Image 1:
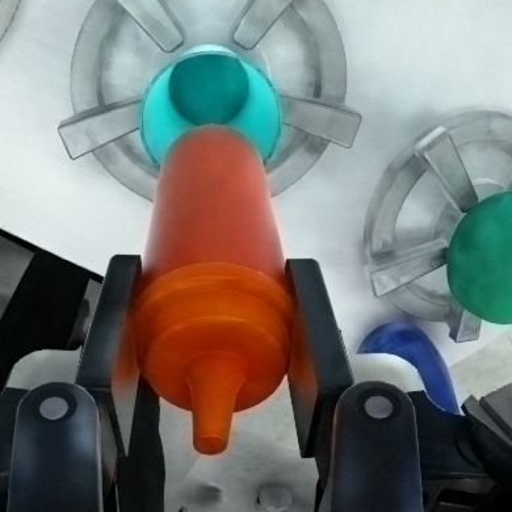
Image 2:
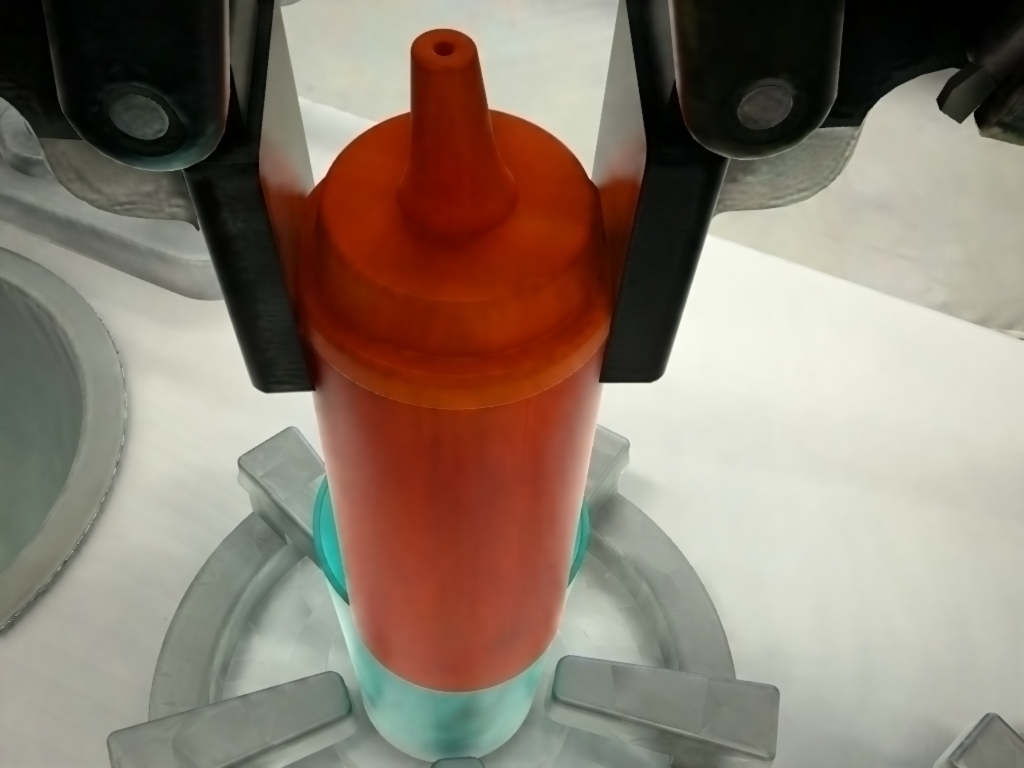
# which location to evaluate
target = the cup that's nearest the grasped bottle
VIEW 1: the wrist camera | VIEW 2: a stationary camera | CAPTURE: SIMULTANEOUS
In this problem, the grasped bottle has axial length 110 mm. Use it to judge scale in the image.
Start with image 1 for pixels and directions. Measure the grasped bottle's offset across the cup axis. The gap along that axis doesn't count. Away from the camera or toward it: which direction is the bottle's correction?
Toward the camera.
